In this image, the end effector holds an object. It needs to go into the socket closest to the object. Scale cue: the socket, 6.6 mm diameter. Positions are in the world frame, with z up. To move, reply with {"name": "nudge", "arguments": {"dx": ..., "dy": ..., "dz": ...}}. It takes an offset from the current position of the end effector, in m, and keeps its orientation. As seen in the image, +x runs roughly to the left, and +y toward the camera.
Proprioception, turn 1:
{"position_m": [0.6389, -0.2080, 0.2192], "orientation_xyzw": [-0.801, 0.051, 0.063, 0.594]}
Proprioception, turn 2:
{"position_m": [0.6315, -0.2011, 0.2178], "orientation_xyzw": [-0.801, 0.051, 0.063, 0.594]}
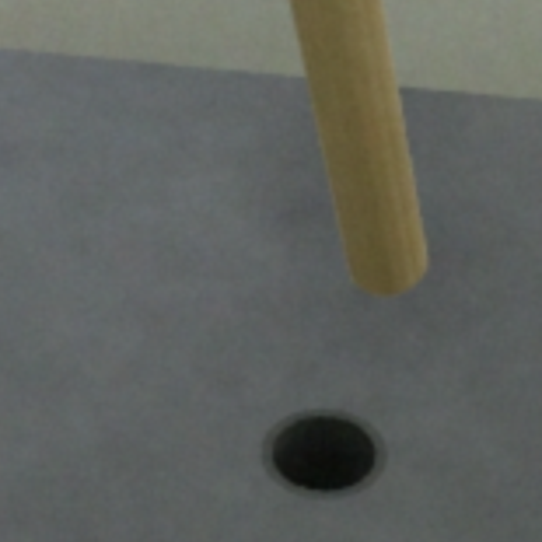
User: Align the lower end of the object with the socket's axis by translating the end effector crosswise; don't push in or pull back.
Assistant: {"name": "nudge", "arguments": {"dx": 0.0031, "dy": 0.0067, "dz": 0.0000}}
